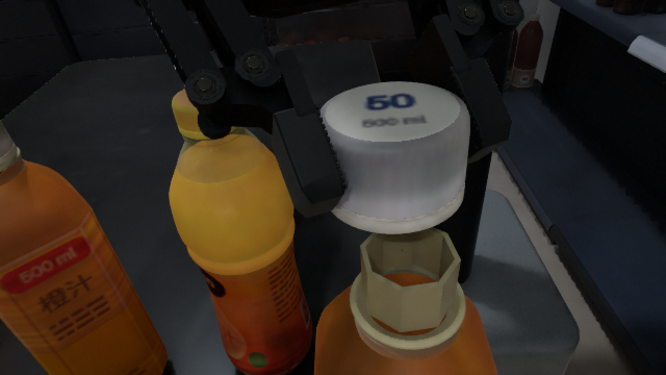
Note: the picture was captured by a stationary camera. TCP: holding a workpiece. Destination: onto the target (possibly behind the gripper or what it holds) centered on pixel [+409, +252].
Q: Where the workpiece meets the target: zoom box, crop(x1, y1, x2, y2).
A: crop(220, 65, 530, 375)
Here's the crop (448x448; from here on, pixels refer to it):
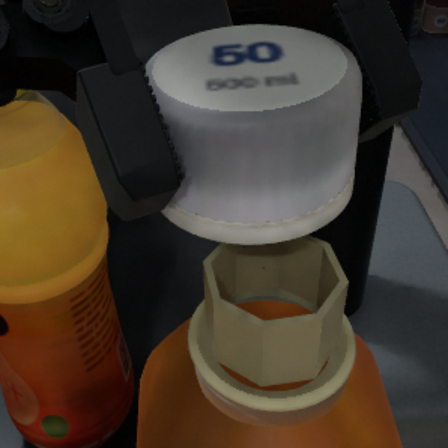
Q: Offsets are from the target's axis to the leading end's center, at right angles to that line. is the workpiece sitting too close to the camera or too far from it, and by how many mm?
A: too close to the camera, 1.2 mm
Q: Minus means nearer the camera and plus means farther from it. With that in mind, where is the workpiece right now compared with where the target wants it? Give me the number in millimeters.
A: -1.2 mm
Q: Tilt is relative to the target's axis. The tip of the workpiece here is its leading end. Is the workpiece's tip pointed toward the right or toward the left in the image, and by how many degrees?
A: Toward the right, 1.7°
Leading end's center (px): (249, 178)
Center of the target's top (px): (273, 271)
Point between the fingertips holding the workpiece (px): (271, 167)
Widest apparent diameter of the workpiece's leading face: 202 px
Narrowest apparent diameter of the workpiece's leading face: 119 px
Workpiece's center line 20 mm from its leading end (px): (247, 67)
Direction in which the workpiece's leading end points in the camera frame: [0.10, 0.81, 0.58]
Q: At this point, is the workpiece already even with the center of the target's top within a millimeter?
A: No
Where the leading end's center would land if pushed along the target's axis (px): (248, 274)
